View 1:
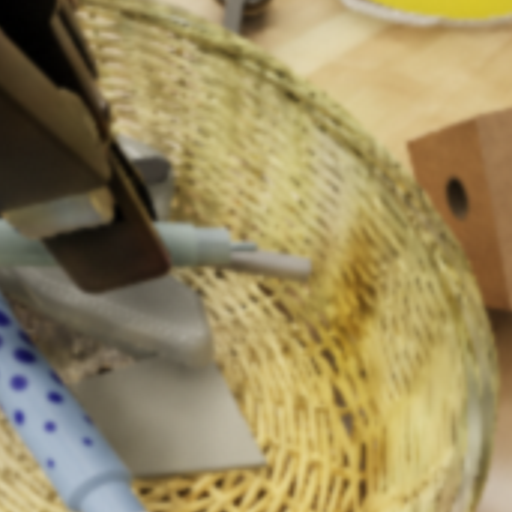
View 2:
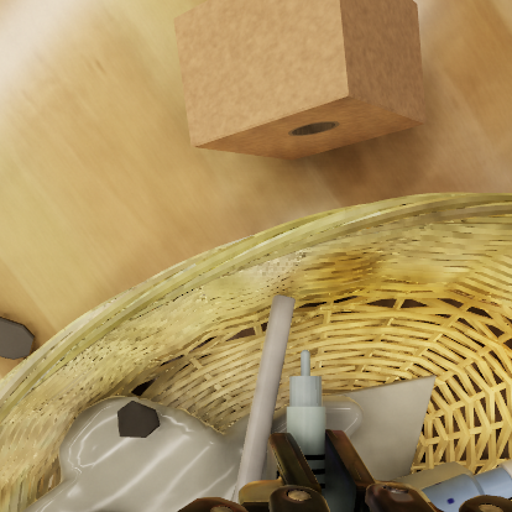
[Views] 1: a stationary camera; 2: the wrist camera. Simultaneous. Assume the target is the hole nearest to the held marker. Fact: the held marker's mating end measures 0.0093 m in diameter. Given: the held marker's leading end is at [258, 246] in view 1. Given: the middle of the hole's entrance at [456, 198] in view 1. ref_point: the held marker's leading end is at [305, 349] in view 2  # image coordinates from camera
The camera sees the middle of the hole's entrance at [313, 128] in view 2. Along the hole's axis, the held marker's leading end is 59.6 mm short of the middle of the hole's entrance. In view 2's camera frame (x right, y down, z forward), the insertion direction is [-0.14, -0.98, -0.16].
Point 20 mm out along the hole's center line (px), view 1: [398, 214]
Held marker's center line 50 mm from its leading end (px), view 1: [43, 243]
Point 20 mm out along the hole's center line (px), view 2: [321, 205]
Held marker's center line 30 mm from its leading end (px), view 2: [306, 452]
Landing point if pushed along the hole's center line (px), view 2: [280, 138]
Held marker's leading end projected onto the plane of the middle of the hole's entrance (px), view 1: [441, 196]

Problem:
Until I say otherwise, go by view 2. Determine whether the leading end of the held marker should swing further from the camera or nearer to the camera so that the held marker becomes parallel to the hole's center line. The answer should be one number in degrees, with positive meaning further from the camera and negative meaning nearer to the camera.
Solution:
-14.8

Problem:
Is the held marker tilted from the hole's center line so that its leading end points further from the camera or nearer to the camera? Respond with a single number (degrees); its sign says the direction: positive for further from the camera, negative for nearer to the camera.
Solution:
14.8

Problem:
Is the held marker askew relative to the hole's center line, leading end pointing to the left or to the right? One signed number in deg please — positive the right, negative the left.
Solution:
5.5

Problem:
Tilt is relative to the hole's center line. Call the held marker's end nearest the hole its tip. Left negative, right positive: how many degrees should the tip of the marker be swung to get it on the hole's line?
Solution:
-5.5°

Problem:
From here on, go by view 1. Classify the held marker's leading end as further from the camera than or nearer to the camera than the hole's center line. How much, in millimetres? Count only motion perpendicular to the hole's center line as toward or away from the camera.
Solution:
Further, 9.5 mm
